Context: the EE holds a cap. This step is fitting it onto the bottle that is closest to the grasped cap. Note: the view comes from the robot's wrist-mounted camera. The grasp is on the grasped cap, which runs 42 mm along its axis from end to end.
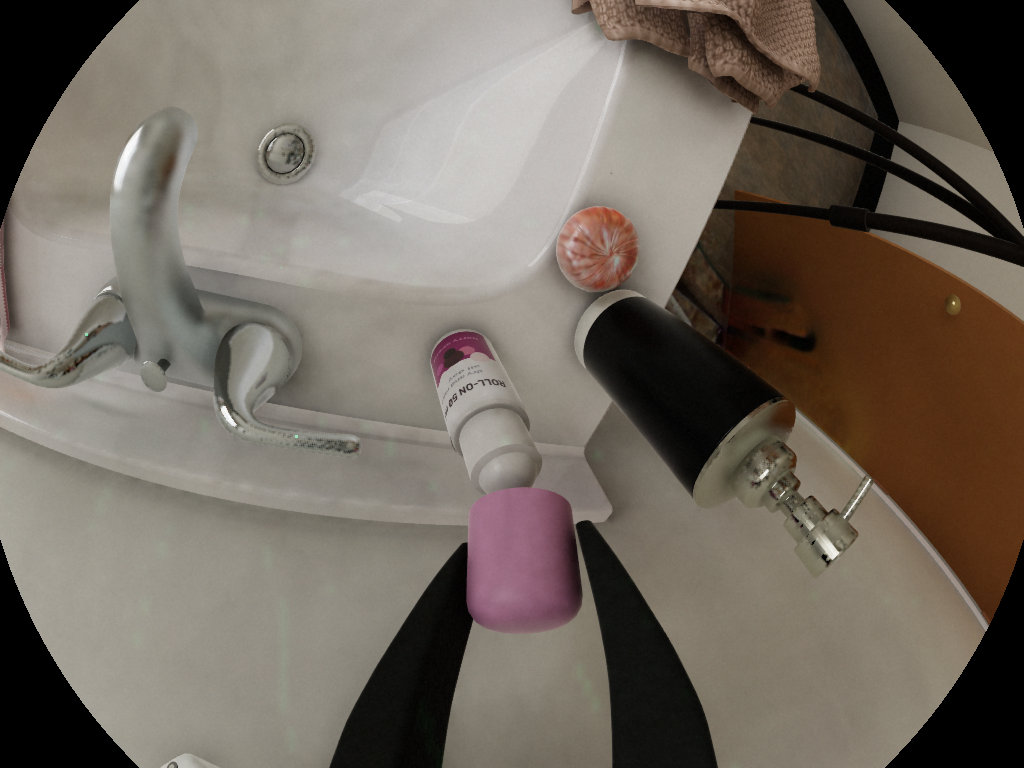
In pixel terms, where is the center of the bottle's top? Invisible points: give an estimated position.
(515, 492)

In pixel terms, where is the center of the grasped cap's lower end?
(520, 515)

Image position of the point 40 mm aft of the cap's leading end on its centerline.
(525, 623)

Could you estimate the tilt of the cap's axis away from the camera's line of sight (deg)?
60°

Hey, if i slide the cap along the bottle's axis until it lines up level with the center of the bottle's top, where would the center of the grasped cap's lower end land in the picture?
(510, 489)

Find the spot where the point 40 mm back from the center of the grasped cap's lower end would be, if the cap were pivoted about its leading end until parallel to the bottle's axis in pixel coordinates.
(562, 613)

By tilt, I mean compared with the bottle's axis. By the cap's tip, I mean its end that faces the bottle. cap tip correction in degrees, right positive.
-16

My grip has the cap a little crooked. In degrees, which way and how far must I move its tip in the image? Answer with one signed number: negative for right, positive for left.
16°

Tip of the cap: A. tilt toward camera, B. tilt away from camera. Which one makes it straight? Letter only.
B

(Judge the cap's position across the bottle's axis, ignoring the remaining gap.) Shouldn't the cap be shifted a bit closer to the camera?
No

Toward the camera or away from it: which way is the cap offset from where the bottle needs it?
Toward

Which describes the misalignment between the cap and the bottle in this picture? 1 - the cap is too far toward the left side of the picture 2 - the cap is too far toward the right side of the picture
1

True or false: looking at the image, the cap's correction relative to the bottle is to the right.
True
